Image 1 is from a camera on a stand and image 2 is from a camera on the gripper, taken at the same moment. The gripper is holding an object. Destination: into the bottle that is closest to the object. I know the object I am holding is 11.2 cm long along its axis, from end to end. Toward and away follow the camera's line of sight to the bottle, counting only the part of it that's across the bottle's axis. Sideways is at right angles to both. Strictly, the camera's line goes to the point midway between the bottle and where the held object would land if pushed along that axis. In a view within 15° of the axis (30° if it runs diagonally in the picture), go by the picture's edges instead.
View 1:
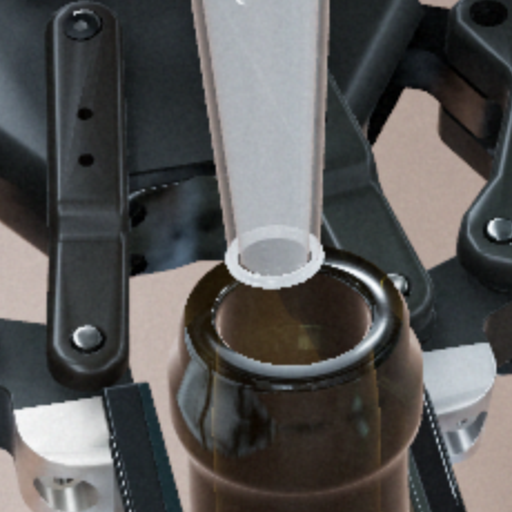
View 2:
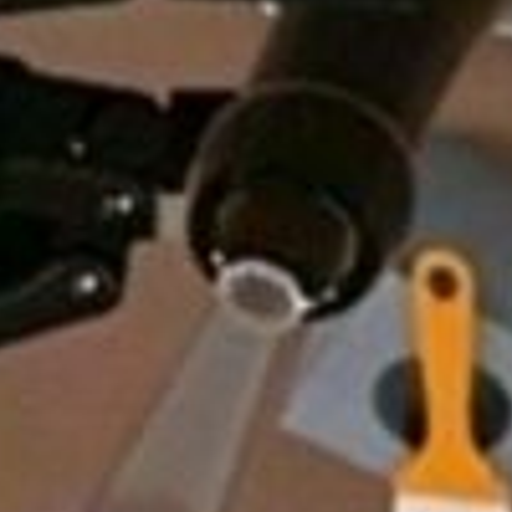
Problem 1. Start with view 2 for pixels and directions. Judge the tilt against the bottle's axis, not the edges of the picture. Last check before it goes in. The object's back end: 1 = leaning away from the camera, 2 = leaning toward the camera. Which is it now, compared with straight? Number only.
1

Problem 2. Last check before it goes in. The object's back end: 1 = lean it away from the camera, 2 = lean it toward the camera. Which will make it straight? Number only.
2

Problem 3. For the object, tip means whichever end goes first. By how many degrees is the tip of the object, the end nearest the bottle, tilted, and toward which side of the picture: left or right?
3.5° to the right

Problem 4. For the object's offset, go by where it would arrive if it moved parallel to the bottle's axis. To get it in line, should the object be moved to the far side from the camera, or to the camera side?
To the camera side, 2.2 mm.
